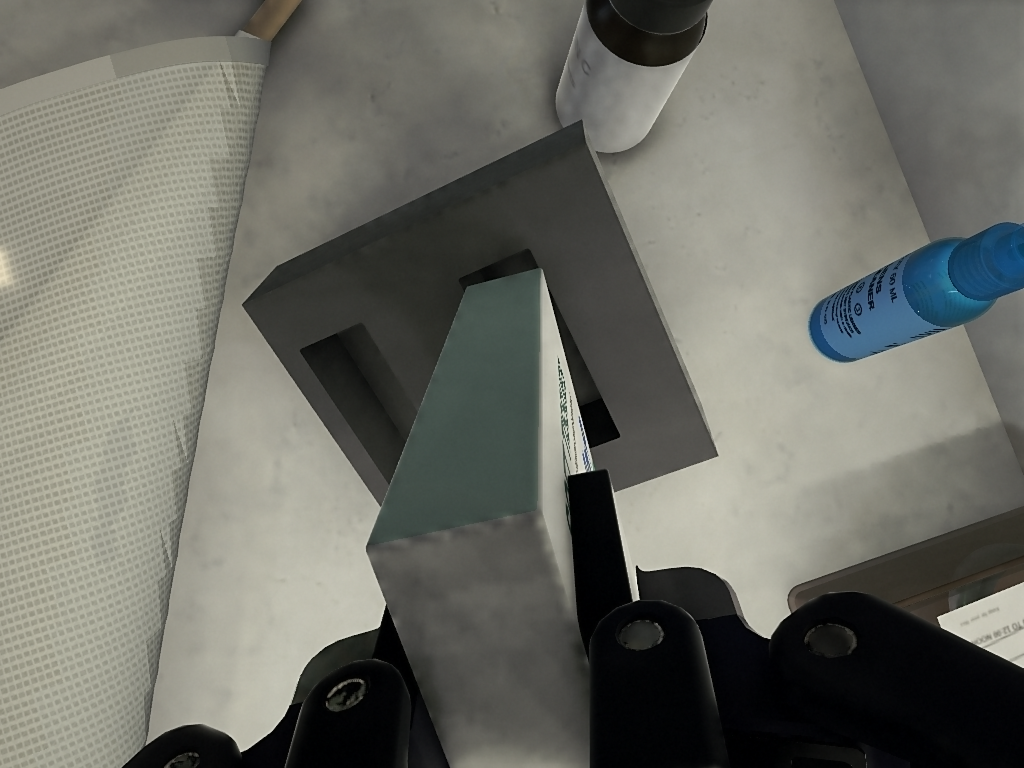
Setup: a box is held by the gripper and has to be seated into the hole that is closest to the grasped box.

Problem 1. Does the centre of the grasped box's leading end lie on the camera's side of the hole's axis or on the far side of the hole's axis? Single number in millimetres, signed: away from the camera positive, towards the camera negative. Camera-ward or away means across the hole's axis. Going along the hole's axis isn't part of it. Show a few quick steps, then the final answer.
Leading end at (535, 392), hole at (543, 362)
Gap along the axis ≈ 21.7 mm
Pushed straight in, it lands at (537, 355)
Its miss has a component of 6.4 px towards the camera
Scale that way ≈ 3.06 px/mm
Offset = 6.4 / 3.06 = 2.1 mm
Answer: -2.1

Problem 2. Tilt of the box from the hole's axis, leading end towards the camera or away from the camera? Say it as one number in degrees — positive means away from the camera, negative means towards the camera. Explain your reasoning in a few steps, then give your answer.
If it were straight, the box would be seen about 29° from end-on
It's seen about 22° from end-on
Its tail end leans 29 - 22 = 7° towards the camera, so its leading end points away from the camera
Answer: +7

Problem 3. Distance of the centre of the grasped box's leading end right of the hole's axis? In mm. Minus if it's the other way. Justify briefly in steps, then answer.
Leading end at (535, 392), hole at (543, 362)
Gap along the axis ≈ 21.7 mm
Pushed straight in, it lands at (537, 355)
Its miss has a component of 6.2 px left
Scale that way ≈ 3.43 px/mm
Offset = 6.2 / 3.43 = 1.8 mm
Answer: -1.8

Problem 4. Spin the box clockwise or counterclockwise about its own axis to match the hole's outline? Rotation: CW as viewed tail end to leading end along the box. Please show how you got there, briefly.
Across its leading end, its midline runs from (499, 400) to (572, 383)
Matched to the hole, that would run from (502, 406) to (570, 377)
So it's rolled about 10° clockwise
Answer: counterclockwise
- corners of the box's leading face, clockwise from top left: (465, 286), (542, 266), (599, 488), (530, 503)
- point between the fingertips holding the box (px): (522, 539)
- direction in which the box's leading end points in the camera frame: [0.04, -0.36, 0.93]
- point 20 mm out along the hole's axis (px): (542, 396)
